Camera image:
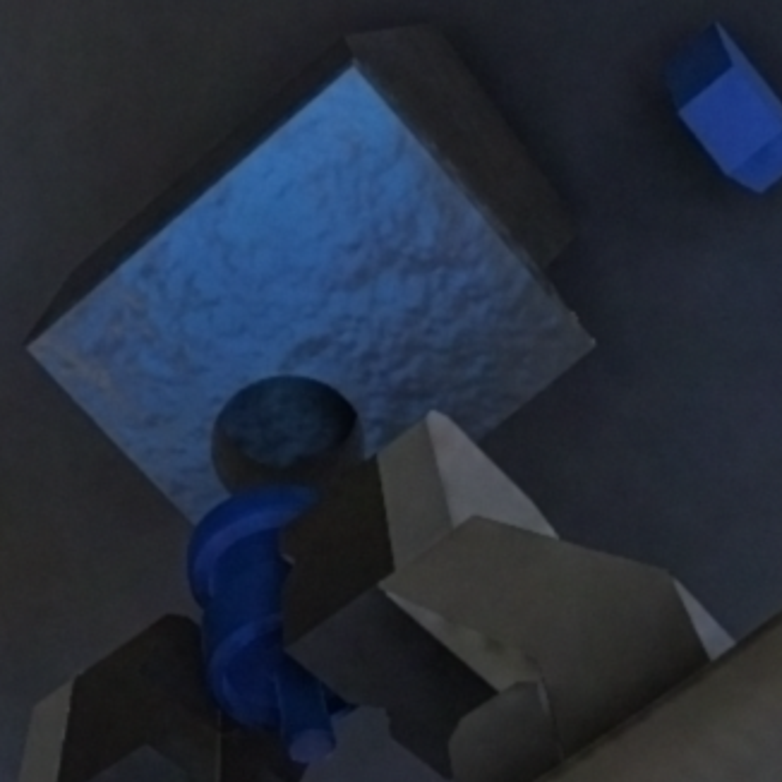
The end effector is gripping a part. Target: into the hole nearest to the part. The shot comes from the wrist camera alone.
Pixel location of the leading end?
[272, 549]
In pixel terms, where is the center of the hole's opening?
[287, 447]
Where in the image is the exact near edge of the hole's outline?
[290, 374]
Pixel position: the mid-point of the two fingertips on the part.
[291, 604]
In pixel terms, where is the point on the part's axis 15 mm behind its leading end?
[294, 675]
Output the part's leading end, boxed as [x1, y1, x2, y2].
[185, 481, 358, 611]
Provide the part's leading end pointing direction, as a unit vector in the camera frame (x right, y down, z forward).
[-0.09, -0.42, 0.90]
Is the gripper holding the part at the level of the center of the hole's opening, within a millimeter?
No
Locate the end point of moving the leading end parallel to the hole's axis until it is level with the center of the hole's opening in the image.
[277, 437]
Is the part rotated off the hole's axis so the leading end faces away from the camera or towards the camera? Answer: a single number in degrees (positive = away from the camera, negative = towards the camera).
-14
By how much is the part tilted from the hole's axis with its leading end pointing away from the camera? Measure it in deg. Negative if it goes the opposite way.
-14
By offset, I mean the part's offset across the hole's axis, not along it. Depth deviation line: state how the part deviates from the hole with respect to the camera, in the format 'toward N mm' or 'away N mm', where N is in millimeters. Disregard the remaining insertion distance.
toward 1.2 mm
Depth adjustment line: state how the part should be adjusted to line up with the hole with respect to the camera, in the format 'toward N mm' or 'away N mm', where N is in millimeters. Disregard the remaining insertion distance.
away 1.2 mm
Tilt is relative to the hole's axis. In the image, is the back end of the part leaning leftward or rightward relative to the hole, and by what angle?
Rightward, 8°
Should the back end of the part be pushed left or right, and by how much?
Left, 8°
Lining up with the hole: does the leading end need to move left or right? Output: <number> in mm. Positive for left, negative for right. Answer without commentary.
-1.0
